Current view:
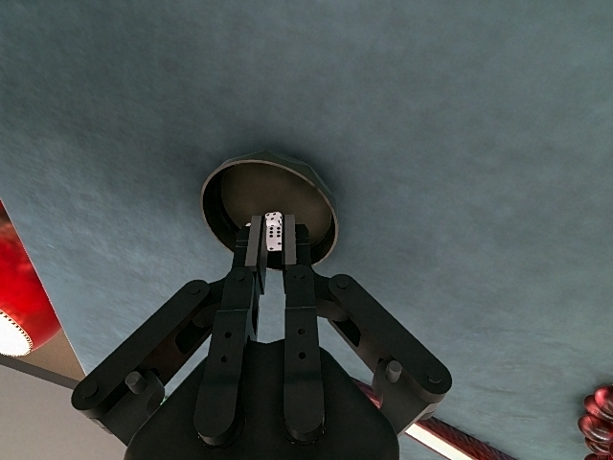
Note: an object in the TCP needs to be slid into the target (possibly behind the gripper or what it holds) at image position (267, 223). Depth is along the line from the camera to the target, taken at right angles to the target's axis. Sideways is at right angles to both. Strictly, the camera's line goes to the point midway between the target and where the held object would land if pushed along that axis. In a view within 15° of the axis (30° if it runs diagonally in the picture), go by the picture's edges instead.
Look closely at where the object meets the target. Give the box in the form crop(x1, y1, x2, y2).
crop(160, 50, 470, 360)
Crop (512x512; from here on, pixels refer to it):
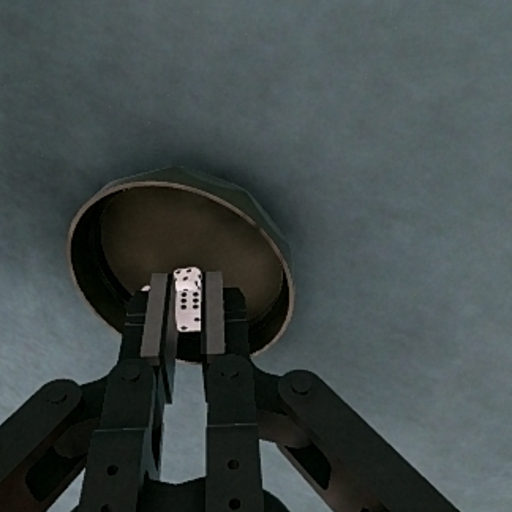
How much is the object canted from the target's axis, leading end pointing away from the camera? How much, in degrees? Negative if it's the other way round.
-4
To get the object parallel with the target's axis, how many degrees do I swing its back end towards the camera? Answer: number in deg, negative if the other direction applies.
4
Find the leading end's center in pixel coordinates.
(191, 297)
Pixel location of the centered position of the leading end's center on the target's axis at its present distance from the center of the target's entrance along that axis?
(172, 295)
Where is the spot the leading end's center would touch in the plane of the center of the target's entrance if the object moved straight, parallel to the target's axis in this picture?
(195, 288)
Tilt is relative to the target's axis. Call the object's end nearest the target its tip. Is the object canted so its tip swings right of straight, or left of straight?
Left
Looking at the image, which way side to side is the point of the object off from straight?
Left
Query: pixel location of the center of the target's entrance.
(177, 285)
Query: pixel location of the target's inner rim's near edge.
(215, 200)
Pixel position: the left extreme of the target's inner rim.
(71, 237)
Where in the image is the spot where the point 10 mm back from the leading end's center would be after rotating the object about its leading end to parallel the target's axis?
(182, 317)
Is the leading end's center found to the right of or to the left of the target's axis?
right
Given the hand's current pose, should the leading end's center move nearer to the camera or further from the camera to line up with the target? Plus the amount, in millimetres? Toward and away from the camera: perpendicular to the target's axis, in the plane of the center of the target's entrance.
3 mm further
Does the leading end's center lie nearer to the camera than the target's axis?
yes
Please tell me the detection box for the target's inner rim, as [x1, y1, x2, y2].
[71, 186, 289, 363]
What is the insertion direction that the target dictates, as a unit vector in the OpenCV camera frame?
[0.22, -0.65, 0.73]
